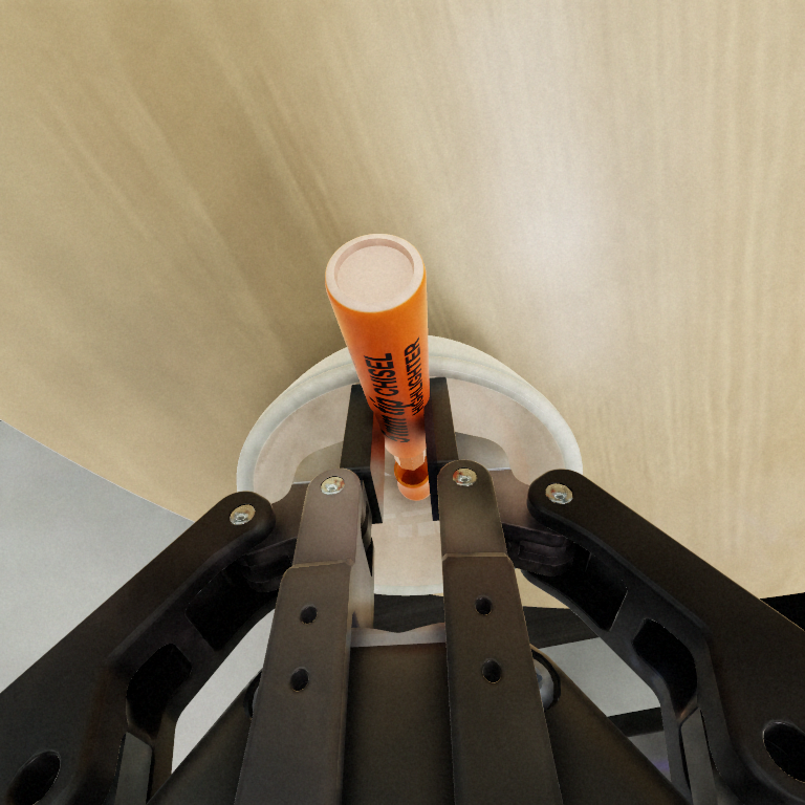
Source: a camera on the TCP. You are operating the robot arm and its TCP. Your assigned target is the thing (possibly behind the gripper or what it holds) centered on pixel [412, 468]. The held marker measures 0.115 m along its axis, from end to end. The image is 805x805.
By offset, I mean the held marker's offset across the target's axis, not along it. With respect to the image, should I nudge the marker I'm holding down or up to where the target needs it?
down

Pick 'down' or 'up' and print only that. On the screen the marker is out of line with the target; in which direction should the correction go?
down

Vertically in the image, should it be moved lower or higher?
Lower
